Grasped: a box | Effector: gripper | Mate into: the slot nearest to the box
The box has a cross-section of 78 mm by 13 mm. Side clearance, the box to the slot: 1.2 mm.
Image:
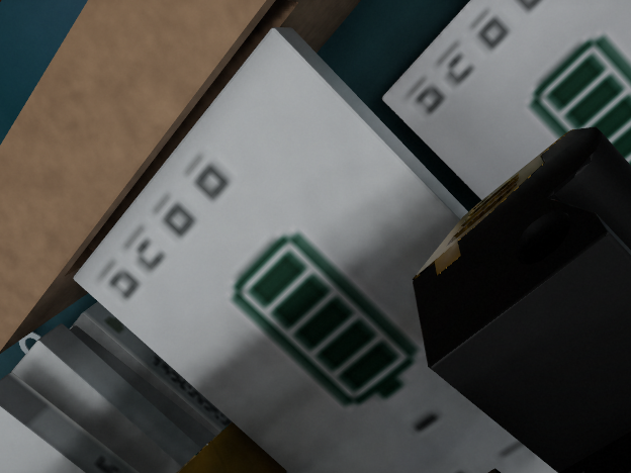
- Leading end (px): [172, 161]
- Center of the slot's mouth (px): [172, 150]
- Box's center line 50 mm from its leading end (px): [329, 312]
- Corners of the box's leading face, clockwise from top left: [272, 24], [290, 25], [100, 260], [70, 278]
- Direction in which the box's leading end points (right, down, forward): [-0.71, -0.69, -0.14]
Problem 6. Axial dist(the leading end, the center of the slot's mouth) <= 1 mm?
Yes
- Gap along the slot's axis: 0.8 mm
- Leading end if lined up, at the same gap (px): [175, 152]
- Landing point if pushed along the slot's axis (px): [169, 158]
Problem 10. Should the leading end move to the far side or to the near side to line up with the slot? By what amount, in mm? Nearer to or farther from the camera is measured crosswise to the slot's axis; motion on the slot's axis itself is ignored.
Near side, 4.4 mm
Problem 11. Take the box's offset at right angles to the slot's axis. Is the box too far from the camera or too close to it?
Too far from the camera, by 4.4 mm.
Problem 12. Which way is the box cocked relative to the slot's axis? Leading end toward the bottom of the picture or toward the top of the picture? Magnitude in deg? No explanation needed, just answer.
0 degrees
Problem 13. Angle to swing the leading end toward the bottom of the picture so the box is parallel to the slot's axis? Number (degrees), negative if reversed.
0
